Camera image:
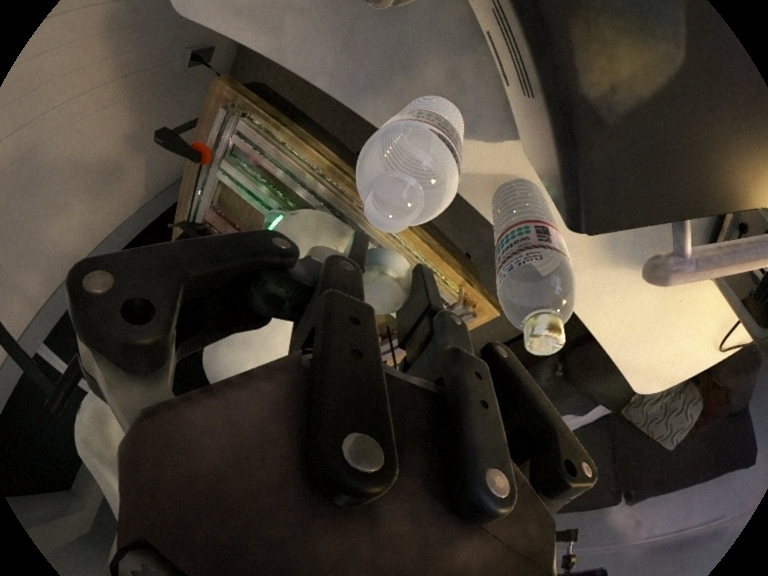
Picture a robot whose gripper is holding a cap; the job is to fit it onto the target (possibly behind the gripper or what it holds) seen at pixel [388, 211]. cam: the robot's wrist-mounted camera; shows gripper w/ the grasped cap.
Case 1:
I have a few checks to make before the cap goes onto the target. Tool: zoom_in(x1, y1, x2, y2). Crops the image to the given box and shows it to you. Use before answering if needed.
zoom_in(300, 140, 470, 310)
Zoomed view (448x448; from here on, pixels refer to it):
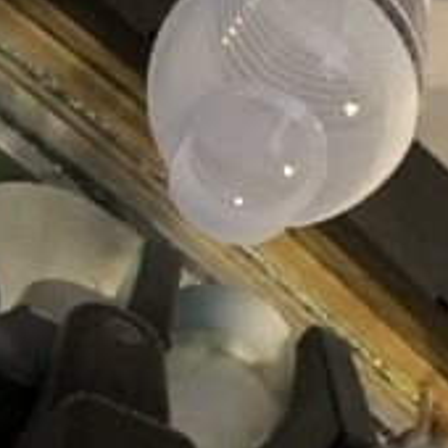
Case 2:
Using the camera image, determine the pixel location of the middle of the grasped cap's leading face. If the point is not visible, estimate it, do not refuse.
(215, 350)
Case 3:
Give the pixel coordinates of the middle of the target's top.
(232, 189)
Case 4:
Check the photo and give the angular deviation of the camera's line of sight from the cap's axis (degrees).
40
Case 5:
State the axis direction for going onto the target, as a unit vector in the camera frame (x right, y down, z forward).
[0.25, -0.68, 0.69]
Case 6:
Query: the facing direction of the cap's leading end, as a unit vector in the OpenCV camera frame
[0.15, -0.66, 0.74]
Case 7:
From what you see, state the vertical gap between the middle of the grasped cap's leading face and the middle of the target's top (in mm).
23.5
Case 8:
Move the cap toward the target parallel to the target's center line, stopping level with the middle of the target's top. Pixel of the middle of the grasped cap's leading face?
(246, 270)
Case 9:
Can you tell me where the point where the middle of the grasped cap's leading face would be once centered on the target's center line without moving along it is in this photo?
(196, 263)
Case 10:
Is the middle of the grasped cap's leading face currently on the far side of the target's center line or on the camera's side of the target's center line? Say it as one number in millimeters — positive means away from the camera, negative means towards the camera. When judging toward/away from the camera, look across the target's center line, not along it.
15.7
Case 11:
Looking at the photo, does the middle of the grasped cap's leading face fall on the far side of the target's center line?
yes
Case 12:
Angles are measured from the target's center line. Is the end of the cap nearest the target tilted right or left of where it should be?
left
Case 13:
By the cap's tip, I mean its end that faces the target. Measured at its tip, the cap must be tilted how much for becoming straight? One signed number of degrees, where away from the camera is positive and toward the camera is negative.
-5°
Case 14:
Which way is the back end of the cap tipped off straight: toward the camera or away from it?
The back end is tipped toward the camera.
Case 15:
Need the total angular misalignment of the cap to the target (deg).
7
